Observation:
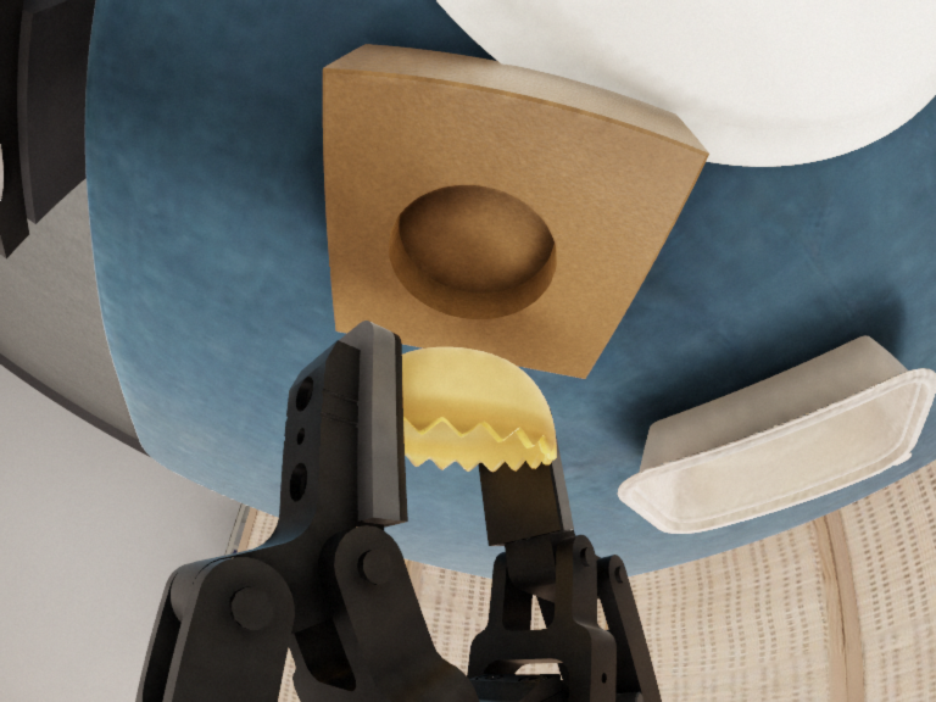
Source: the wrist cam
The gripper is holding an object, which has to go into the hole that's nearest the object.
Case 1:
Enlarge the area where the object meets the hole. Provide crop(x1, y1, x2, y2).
crop(260, 70, 700, 510)
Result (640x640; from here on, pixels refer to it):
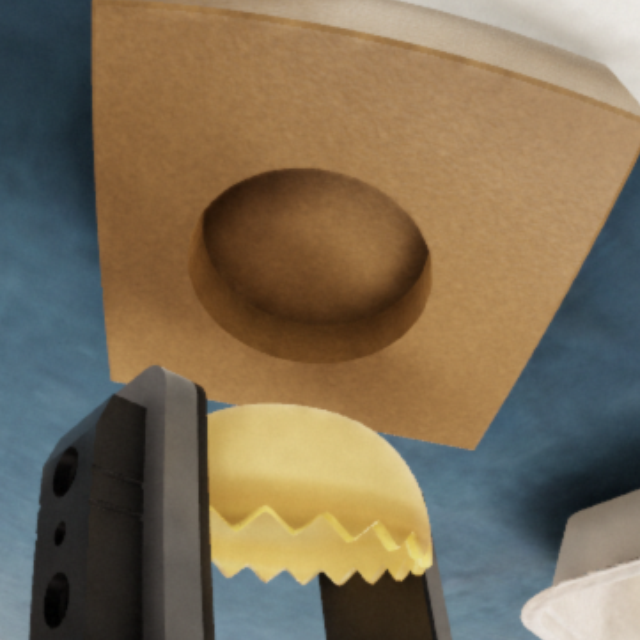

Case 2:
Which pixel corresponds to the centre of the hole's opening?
(308, 277)

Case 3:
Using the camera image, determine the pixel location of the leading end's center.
(286, 432)

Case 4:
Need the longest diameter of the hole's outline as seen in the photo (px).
246

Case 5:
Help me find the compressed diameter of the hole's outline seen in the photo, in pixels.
193

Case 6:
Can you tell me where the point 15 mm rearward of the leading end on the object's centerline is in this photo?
(279, 522)

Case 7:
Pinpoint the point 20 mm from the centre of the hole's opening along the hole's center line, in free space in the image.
(295, 346)

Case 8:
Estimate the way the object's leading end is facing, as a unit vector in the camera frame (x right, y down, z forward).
[0.07, -0.91, 0.40]

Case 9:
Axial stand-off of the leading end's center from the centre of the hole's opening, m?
0.0371 m

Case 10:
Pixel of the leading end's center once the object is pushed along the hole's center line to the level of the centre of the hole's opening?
(311, 288)

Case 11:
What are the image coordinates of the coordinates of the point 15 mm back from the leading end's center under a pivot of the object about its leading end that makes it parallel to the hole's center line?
(273, 511)

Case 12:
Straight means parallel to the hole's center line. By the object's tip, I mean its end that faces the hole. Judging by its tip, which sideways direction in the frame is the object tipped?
Left

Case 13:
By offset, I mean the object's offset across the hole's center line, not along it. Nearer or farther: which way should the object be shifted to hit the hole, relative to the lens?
Nearer

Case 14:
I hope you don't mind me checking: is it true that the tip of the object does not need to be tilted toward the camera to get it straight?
Yes

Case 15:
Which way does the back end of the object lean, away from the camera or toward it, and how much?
Away from the camera, 16 degrees.

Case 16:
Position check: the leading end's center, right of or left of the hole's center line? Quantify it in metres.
0.0010 m right

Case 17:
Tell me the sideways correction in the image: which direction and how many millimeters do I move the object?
Left, 1.0 mm
